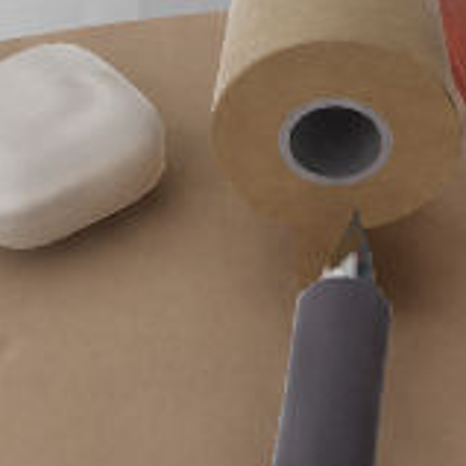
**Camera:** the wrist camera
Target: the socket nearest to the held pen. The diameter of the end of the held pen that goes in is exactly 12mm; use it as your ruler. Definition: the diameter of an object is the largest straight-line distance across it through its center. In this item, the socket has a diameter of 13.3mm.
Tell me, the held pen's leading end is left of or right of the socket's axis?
right
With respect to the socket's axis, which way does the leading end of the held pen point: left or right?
right
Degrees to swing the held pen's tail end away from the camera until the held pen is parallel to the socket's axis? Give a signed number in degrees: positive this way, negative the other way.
-6
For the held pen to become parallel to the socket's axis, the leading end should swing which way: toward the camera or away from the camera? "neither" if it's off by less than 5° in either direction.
away
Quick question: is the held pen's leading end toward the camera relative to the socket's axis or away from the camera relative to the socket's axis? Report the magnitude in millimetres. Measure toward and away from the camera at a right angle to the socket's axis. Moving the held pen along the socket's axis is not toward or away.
1.9 mm away
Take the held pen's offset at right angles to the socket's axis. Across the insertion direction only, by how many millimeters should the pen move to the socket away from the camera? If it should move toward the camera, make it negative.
-1.9 mm
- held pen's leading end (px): [357, 212]
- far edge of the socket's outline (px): [336, 178]
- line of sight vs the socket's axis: 36°
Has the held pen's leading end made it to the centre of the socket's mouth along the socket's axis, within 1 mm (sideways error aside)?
no
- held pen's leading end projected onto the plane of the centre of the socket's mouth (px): [355, 153]
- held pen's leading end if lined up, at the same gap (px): [335, 201]
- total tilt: 9°
